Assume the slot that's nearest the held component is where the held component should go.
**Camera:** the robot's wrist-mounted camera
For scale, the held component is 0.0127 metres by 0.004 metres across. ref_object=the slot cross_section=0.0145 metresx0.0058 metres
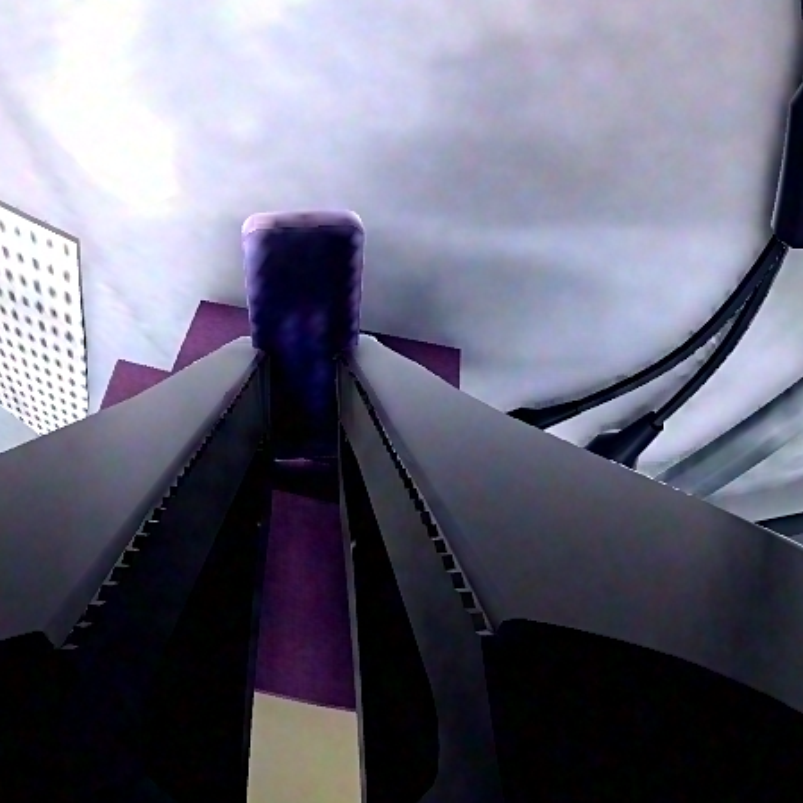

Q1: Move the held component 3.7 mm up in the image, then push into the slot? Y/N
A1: No. That move goes the wrong way. Tilt the held component's tail end 24° down in the image, pivoting on its leading end. Roll it 17° clockwise, as seen from its tail end. Move the held component 3.7 mm down in the image. Then slide it straight in.
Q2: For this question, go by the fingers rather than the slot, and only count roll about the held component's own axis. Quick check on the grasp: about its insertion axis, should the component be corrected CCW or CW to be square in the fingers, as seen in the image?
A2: CW
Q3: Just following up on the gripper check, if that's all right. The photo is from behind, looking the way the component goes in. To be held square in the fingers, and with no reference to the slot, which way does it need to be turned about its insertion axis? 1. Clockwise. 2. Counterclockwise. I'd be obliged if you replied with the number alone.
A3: 1
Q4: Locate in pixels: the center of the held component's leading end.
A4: (307, 449)
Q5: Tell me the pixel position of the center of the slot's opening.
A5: (307, 477)
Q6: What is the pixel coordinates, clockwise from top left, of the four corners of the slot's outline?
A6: (266, 449), (356, 470), (348, 505), (257, 485)
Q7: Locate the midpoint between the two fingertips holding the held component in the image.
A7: (305, 372)
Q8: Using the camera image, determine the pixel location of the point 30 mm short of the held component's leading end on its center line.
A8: (304, 286)
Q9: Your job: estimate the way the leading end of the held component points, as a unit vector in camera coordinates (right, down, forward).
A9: [0.01, 0.75, 0.67]
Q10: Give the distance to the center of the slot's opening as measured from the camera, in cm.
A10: 8.3 cm
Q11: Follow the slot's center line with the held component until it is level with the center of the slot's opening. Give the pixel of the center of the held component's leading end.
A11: (306, 455)
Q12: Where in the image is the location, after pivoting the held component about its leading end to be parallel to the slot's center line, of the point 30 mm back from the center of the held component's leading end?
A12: (309, 380)
